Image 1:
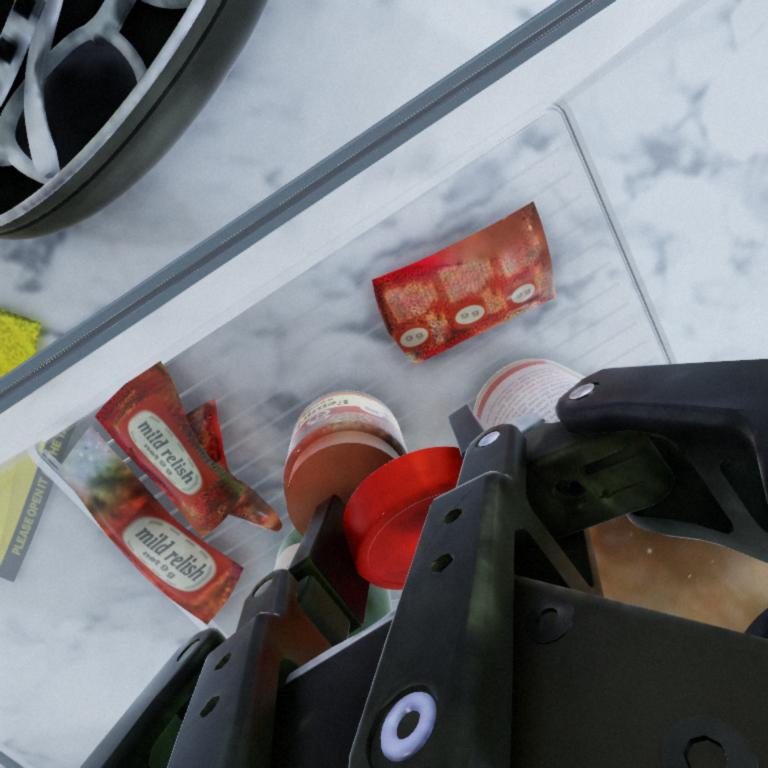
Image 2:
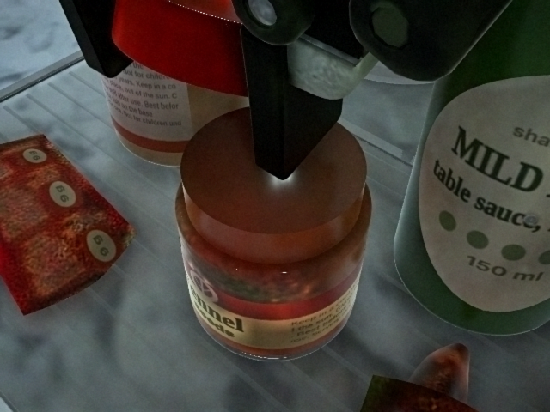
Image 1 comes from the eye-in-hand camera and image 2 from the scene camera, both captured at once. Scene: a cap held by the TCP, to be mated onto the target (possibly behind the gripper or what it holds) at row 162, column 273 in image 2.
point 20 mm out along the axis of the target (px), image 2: (273, 84)
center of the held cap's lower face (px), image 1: (418, 504)

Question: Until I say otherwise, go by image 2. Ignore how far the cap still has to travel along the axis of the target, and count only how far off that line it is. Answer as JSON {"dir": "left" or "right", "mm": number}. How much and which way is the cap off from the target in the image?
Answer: {"dir": "left", "mm": 10.7}

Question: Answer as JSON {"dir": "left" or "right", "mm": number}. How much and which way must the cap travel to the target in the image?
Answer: {"dir": "right", "mm": 10.7}

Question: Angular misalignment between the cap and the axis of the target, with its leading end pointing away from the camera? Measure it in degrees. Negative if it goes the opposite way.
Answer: -17

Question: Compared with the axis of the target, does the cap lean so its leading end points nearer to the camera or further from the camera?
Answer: nearer
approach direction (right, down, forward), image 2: [0.00, 0.67, 0.74]
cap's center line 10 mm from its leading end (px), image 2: (228, 9)

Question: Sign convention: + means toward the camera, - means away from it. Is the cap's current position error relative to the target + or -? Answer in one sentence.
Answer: The error is -.
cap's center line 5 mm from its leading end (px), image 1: (424, 517)

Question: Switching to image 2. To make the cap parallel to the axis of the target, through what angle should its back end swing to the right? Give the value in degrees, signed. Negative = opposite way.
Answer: -15

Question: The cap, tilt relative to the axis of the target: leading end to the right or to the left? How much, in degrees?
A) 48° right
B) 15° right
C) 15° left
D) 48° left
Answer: C
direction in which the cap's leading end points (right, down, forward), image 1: [-0.30, -0.56, 0.77]
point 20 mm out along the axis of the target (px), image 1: (351, 537)
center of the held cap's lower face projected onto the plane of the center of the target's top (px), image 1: (410, 479)
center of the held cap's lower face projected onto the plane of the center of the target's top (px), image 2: (223, 112)
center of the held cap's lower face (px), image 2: (218, 56)
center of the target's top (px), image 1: (349, 499)

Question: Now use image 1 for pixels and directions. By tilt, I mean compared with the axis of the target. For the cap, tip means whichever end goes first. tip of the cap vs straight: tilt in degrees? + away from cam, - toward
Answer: -21°
